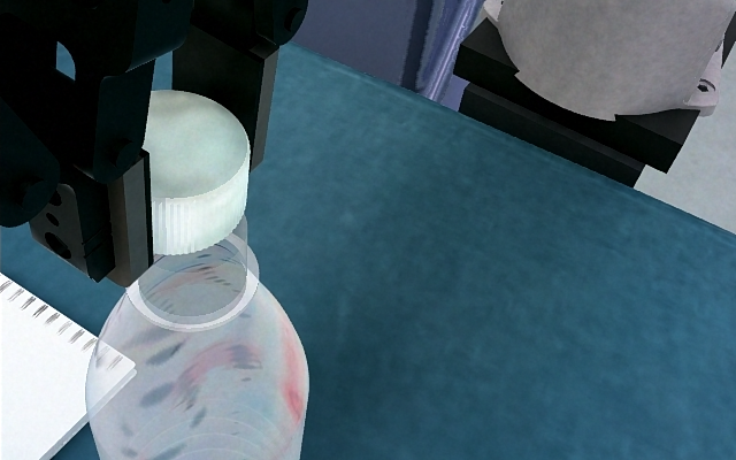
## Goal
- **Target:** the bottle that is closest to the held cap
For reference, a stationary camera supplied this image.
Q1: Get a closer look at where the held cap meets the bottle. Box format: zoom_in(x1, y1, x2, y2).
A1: zoom_in(40, 70, 370, 400)
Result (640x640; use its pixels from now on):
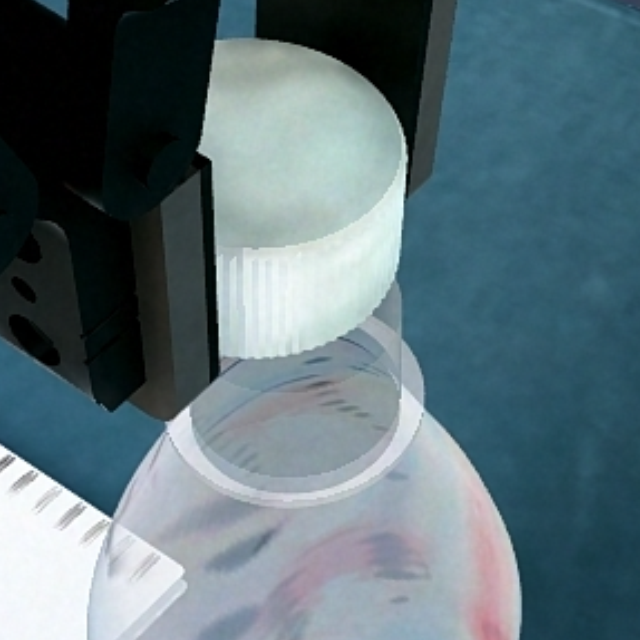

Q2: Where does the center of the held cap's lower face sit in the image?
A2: [254, 245]

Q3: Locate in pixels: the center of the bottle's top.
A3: [295, 391]

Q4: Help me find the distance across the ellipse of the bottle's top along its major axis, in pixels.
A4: 259

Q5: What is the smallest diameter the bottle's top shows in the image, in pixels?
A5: 200

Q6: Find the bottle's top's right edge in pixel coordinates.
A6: [424, 380]

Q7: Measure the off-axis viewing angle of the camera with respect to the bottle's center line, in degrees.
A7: 38

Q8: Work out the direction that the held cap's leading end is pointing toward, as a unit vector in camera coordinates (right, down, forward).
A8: [-0.19, 0.62, 0.76]

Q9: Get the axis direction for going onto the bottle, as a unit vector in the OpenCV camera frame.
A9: [-0.13, 0.65, 0.75]

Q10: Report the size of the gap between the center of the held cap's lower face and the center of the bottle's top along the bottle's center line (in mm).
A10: 24.0

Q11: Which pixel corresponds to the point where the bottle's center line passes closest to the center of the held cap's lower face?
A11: [286, 262]

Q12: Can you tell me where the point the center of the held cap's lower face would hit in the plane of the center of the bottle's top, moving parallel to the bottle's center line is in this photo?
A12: [266, 376]

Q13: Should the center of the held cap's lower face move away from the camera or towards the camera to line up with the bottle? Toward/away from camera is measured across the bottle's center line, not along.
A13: Towards

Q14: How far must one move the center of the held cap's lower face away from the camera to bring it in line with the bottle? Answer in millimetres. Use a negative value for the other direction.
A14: -2.9

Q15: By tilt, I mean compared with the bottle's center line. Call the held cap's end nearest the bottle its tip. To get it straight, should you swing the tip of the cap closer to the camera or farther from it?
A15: closer

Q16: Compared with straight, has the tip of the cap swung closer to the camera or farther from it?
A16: farther
